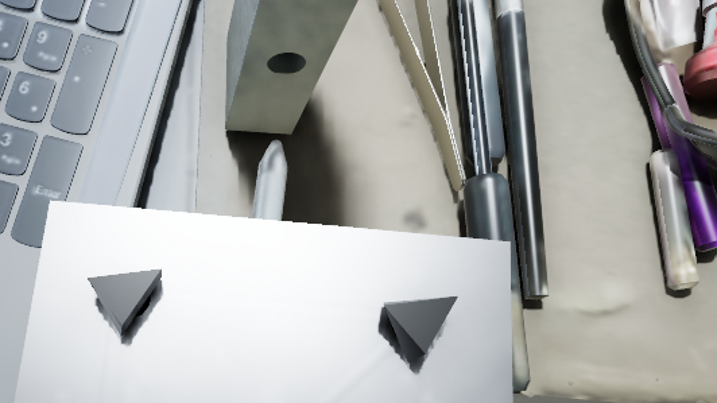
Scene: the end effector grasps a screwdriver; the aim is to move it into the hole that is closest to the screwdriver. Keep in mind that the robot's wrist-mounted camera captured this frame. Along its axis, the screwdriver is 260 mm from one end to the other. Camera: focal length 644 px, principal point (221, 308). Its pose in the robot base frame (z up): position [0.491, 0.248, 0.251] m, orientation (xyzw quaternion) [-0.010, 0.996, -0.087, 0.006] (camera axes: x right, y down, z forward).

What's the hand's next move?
Tilt the screwdriver's rear end 6° right and 15° farther from the camera, pivoting on its leading end. Move the screwdriver 2.6 mm right. Then push it straight in.
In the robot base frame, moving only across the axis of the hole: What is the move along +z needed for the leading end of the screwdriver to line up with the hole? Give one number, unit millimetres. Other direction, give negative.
-0.1
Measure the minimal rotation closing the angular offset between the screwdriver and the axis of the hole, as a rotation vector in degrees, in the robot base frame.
[-14, 0, 7]
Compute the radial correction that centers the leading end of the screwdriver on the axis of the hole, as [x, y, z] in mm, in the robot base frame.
[-2.6, 0.0, -0.1]
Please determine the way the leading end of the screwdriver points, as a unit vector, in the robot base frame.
[-0.12, -0.96, -0.24]
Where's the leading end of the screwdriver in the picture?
(276, 140)
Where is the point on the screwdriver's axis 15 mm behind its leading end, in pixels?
(270, 185)
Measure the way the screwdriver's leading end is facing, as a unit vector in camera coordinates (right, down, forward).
[0.14, -0.90, 0.40]
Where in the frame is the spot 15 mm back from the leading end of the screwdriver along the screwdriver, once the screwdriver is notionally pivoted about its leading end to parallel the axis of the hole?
(276, 192)
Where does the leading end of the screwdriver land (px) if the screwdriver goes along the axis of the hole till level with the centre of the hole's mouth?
(277, 63)
